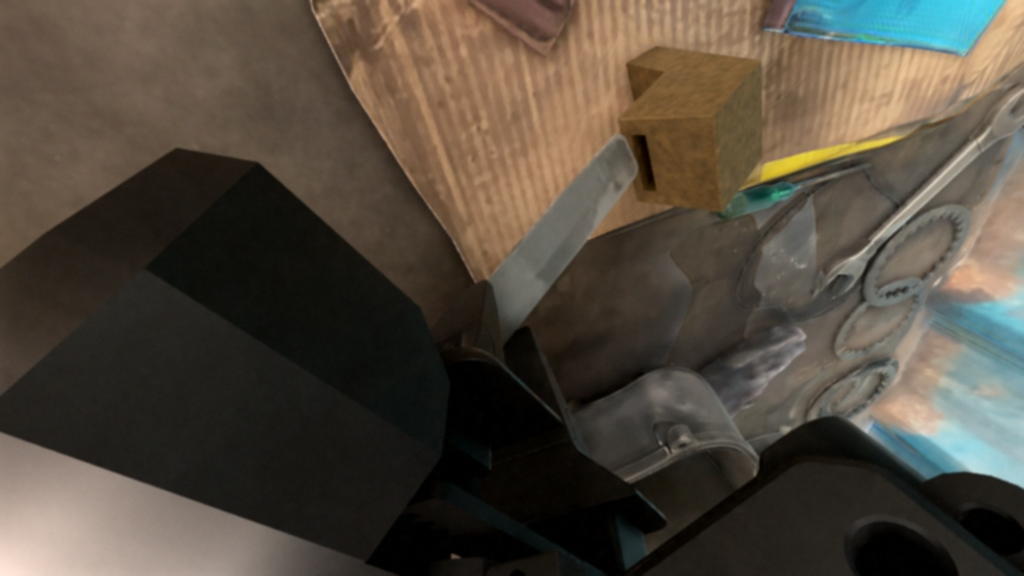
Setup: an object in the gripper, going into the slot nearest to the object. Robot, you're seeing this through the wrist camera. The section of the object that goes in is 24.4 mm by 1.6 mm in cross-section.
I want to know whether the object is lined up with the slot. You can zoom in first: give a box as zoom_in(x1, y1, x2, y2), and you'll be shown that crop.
zoom_in(450, 0, 750, 300)
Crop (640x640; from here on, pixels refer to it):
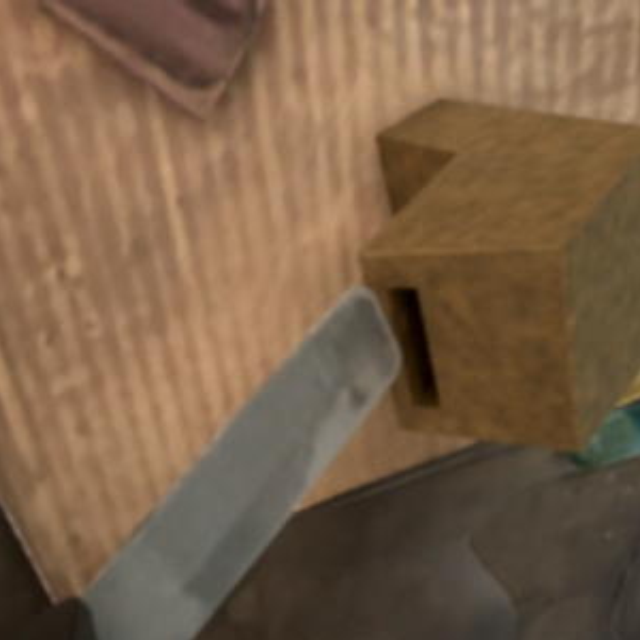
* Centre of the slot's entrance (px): [414, 350]
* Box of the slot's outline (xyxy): [386, 286, 441, 409]
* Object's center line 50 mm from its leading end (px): [245, 490]
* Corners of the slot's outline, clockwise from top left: [386, 287], [416, 286], [441, 409], [413, 406]
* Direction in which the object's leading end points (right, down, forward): [0.62, -0.74, 0.25]
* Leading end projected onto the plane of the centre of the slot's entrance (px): [394, 310]
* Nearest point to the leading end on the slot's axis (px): [405, 361]
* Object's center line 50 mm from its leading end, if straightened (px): [244, 470]

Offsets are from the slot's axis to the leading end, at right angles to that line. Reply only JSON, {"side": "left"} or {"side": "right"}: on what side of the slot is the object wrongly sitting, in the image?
{"side": "left"}

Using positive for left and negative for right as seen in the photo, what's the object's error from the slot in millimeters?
+8.9 mm

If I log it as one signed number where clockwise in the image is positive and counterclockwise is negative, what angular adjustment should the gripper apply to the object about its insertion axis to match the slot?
7.8°

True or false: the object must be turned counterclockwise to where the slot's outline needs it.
False

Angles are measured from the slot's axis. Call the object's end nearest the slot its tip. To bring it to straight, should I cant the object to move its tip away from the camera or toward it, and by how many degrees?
Tip away from the camera, 6.4°

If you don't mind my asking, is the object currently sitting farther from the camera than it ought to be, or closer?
closer

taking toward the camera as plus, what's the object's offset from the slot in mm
+4.3 mm
